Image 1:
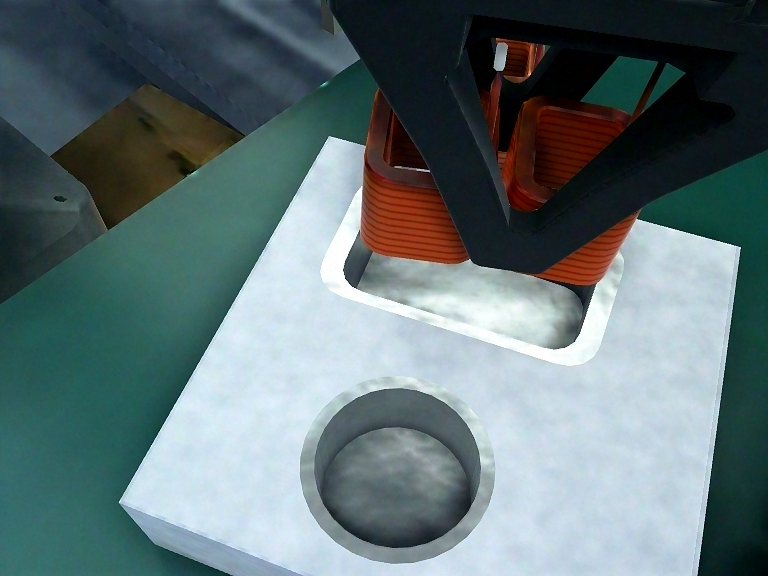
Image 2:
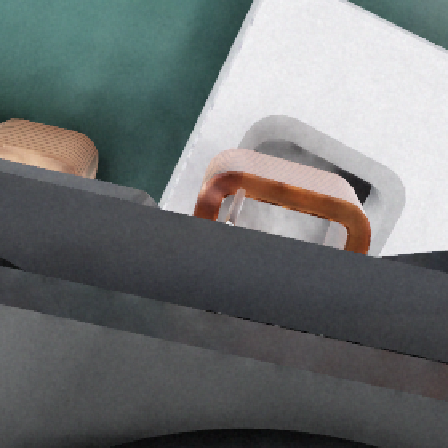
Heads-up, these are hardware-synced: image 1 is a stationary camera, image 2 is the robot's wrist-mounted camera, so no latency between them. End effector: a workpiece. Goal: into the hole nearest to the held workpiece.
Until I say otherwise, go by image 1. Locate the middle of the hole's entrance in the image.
[472, 263]
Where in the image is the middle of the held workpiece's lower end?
[486, 216]
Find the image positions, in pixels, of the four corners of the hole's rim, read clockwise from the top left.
[382, 182], [606, 244], [577, 358], [333, 282]
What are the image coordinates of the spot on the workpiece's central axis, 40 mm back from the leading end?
[528, 66]
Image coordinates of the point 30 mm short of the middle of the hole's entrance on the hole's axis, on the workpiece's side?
[487, 172]
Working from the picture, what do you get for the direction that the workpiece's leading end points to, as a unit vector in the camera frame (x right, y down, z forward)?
[-0.07, 0.58, 0.81]
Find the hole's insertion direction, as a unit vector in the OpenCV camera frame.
[0.00, 0.56, 0.83]
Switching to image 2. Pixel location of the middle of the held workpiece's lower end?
[255, 287]
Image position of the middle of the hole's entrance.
[271, 274]
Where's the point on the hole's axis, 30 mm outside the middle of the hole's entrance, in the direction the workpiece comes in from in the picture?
[275, 342]
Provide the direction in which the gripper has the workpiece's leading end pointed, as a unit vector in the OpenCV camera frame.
[-0.02, -0.20, 0.98]
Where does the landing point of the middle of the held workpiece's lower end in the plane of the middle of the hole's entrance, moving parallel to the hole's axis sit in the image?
[255, 263]
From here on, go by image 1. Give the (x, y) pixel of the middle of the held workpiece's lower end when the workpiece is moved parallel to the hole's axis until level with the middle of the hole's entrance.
[480, 250]
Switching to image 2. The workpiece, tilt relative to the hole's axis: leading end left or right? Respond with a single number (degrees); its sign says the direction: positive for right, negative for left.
1
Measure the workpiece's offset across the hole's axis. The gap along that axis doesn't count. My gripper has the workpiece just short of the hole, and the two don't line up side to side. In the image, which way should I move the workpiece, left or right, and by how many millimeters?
Right, 3 mm
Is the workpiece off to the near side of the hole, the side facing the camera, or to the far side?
near
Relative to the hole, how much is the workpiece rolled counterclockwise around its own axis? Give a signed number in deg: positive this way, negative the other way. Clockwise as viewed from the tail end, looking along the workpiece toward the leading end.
13
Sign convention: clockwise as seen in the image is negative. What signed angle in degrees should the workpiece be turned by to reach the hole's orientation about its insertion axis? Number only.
-13
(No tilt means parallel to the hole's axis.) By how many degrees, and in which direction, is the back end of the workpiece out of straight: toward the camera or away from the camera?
4°, toward the camera
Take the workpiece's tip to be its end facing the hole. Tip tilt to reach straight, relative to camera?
4° toward the camera.
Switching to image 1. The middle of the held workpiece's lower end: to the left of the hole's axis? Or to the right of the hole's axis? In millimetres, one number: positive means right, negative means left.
1
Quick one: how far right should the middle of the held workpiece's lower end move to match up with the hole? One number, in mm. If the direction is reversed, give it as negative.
-1
